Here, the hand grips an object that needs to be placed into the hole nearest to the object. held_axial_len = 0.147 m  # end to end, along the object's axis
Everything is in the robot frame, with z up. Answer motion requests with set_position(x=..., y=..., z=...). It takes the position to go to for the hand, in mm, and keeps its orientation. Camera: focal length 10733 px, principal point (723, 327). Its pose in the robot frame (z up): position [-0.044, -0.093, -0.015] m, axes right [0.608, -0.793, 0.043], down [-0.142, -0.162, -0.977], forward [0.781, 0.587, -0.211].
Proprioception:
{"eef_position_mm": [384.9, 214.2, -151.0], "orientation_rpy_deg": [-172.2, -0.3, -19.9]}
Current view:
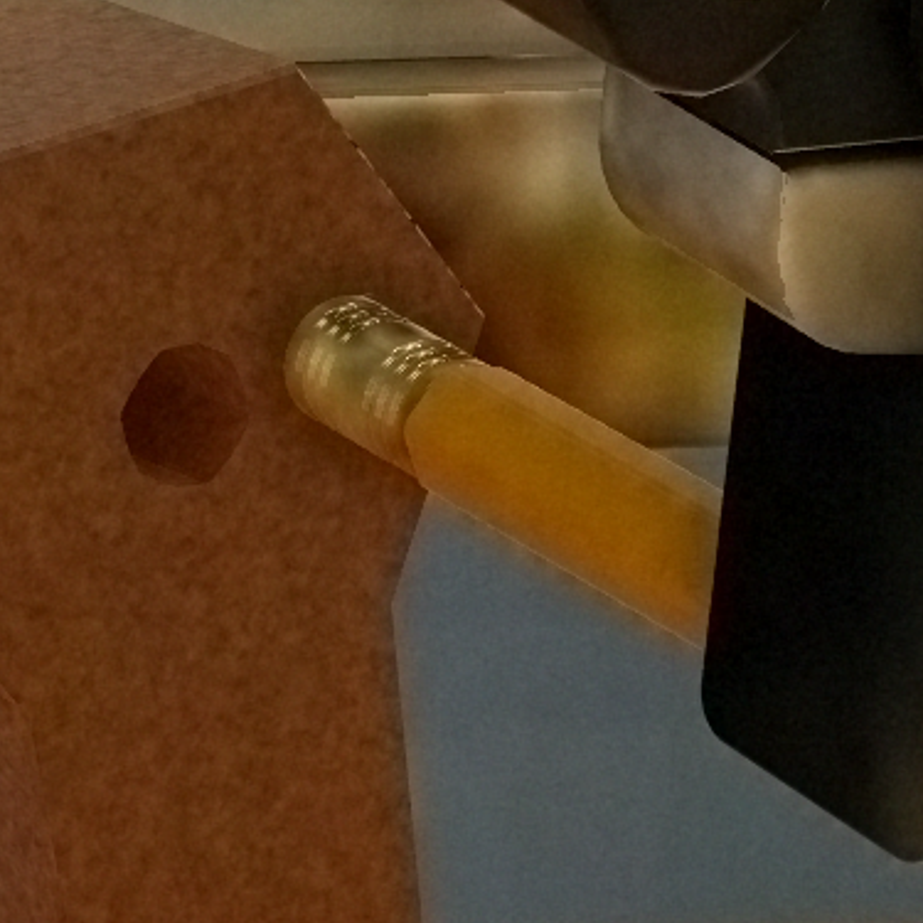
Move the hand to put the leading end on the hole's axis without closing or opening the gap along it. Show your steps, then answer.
Now at [384.9, 214.2, -151.0]
Move by [0.2, -0.1, -6.9]
x: 384.9 + 0.2 = 385.1
y: 214.2 - 0.1 = 214.1
z: -151.0 - 6.9 = -157.9
Final answer: set_position(x=385.1, y=214.1, z=-157.9)
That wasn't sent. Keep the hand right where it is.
set_position(x=384.9, y=214.2, z=-151.0)
